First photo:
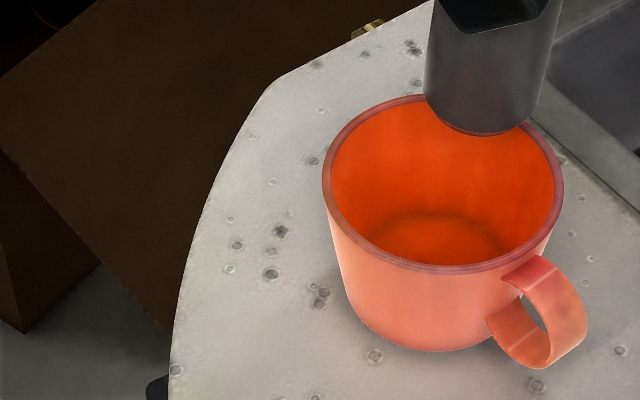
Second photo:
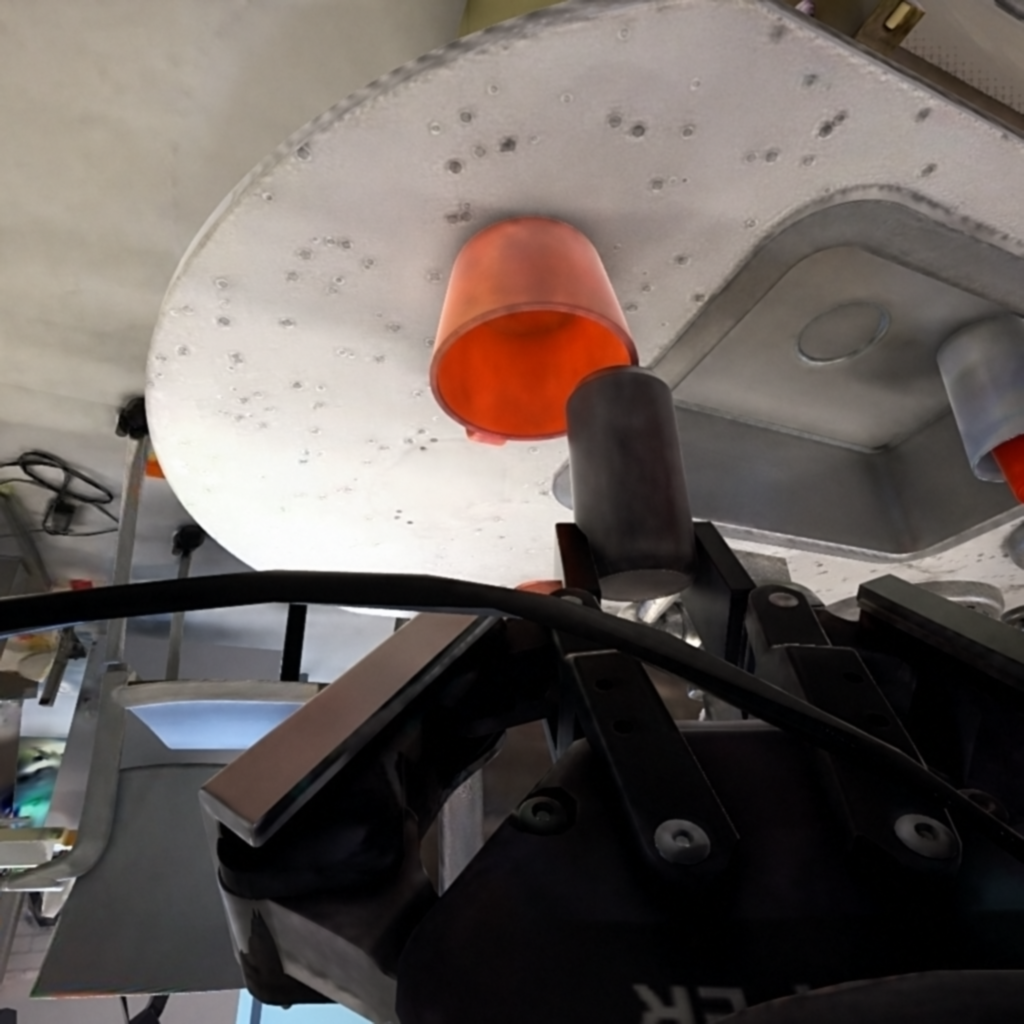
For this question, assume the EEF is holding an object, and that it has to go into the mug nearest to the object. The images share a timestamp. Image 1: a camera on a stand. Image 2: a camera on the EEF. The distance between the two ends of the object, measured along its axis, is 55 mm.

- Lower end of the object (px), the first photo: (477, 100)
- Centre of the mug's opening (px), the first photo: (442, 177)
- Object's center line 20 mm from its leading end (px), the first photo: (489, 41)
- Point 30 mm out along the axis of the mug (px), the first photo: (451, 86)
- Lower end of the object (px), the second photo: (616, 391)
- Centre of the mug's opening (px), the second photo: (534, 382)
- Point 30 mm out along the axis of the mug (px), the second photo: (540, 475)
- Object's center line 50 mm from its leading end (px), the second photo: (637, 567)
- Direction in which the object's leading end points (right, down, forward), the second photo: [-0.03, -0.91, 0.42]
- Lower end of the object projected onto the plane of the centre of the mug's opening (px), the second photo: (614, 374)
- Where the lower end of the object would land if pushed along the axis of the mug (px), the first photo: (475, 117)
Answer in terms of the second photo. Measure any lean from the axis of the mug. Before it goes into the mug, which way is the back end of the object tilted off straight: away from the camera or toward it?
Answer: The back end is tilted 3.6° away from the camera.
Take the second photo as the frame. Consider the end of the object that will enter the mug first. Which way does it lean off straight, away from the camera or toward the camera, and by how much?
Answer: Toward the camera, 3.6°
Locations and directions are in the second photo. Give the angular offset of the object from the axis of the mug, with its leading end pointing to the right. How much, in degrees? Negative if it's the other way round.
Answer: 0.9
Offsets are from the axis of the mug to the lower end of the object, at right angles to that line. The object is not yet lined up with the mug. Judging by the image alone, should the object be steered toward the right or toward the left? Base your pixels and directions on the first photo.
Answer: Toward the left
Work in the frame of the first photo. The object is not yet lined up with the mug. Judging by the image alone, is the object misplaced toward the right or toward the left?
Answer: Toward the right
